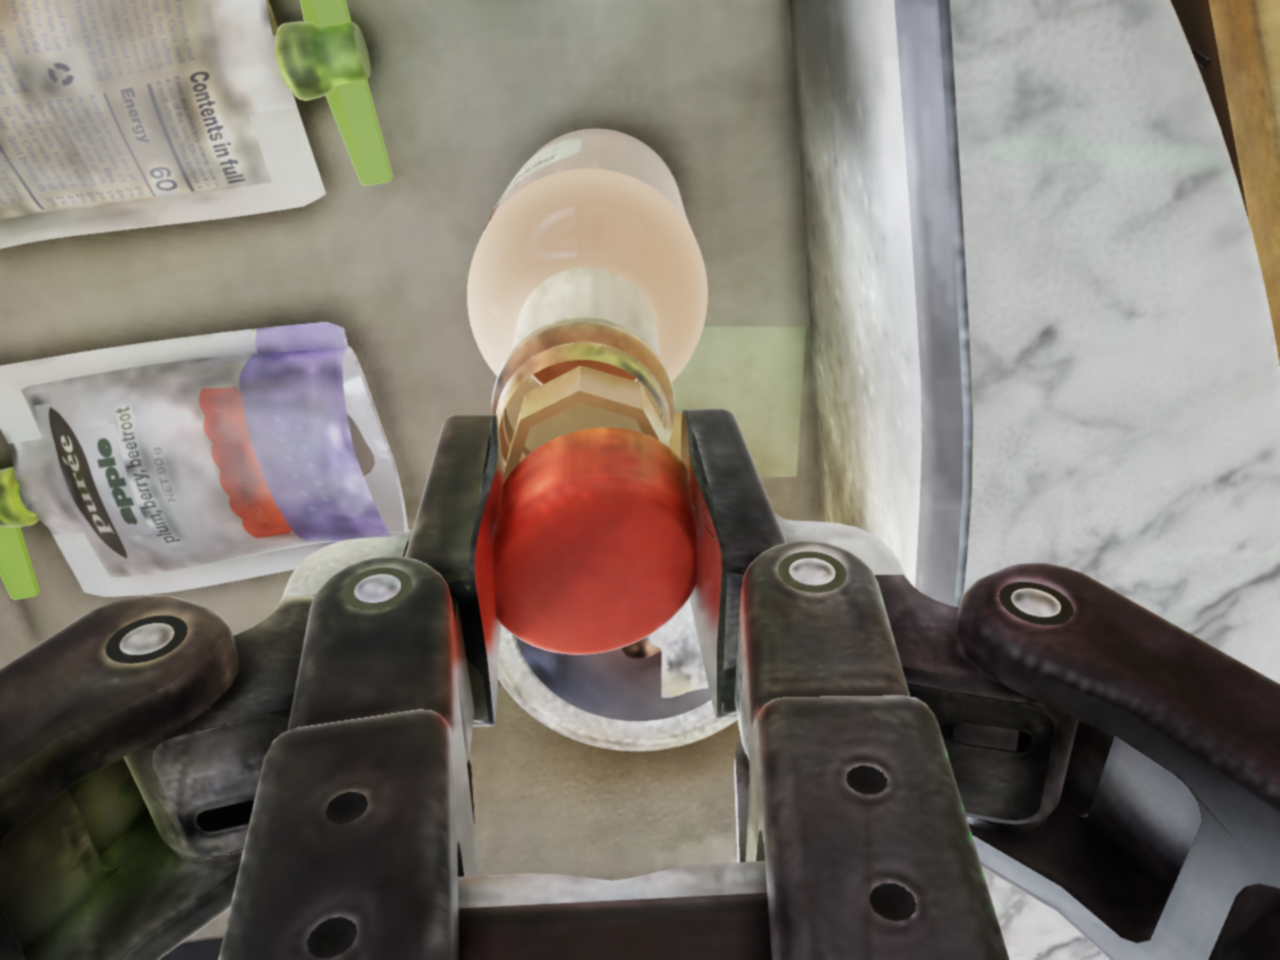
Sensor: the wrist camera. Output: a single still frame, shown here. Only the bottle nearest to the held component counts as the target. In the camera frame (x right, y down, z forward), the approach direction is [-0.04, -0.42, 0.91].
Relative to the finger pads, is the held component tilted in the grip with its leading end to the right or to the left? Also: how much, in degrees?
2 deg left
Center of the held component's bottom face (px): [594, 513]
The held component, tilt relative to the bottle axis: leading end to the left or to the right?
Left
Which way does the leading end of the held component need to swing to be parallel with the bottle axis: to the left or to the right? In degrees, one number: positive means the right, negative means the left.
+4
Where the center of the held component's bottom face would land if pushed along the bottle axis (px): [594, 507]
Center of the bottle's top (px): [588, 470]
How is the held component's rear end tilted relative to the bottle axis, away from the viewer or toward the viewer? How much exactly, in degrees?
4 deg away
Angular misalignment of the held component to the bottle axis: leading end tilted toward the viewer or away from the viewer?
Toward
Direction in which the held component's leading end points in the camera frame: [-0.10, -0.49, 0.87]
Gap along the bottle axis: 2 mm
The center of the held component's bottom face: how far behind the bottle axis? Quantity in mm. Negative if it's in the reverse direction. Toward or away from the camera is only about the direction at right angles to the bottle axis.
+5
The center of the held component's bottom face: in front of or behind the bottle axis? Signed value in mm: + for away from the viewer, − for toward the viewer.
+5
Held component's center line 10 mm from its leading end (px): [599, 557]
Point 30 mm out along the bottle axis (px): [584, 595]
